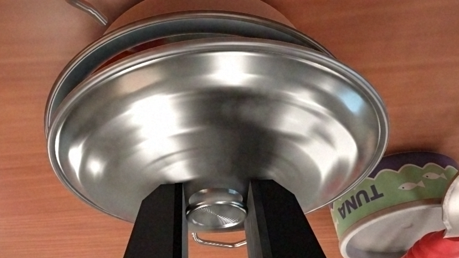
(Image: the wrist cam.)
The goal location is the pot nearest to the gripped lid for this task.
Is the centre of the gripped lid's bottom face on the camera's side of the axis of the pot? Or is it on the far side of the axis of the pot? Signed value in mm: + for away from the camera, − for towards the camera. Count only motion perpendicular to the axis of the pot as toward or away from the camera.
-5.4
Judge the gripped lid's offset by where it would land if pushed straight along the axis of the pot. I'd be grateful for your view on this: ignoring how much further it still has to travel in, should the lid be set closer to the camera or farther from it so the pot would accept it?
farther
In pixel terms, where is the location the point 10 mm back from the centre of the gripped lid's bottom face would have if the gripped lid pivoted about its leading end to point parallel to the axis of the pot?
(214, 191)
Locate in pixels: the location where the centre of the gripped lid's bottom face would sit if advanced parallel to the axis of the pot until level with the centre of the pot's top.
(212, 145)
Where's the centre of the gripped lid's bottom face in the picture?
(213, 164)
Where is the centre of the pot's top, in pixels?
(200, 156)
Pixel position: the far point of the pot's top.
(204, 230)
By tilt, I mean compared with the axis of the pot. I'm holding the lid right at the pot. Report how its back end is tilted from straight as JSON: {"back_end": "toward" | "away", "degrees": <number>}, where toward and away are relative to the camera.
{"back_end": "away", "degrees": 6.6}
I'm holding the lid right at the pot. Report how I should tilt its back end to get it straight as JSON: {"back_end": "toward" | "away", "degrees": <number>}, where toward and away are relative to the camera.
{"back_end": "toward", "degrees": 6.6}
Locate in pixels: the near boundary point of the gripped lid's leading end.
(213, 32)
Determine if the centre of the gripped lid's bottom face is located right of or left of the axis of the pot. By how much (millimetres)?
3.9 mm right
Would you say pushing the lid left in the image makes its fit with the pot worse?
No
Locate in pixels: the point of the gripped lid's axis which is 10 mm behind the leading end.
(215, 193)
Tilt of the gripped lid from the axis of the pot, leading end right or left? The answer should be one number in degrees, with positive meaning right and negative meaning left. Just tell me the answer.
-1.0
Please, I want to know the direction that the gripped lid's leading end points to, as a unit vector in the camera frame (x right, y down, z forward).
[-0.01, -0.83, 0.56]
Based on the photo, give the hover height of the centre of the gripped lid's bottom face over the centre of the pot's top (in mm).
7.8
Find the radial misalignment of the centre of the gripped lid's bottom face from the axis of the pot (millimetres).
6.7
